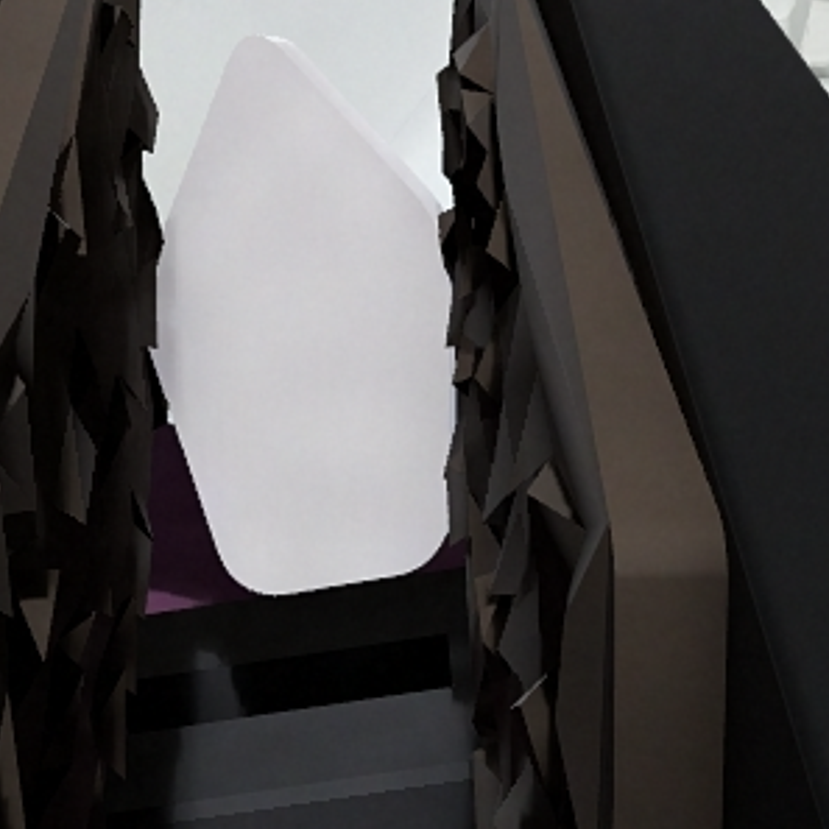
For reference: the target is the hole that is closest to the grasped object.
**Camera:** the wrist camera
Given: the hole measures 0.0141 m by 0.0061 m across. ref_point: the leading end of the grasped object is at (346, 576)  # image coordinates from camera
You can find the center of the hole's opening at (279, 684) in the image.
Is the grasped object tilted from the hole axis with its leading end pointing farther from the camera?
no
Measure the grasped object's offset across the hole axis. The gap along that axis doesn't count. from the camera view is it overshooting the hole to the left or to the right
to the right
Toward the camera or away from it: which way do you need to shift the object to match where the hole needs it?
Away
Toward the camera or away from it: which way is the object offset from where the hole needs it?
Toward
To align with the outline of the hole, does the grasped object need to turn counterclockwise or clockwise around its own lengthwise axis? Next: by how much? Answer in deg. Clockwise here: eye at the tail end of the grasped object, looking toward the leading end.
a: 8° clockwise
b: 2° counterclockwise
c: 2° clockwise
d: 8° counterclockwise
d
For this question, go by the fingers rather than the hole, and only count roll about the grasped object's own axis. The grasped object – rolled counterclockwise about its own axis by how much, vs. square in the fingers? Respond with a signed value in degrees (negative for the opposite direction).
-10
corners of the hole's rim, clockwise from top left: (119, 682), (447, 633), (452, 687), (100, 739)
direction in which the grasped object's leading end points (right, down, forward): [0.14, 0.99, 0.00]
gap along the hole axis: 5.2 mm
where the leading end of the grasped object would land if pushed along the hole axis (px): (367, 702)
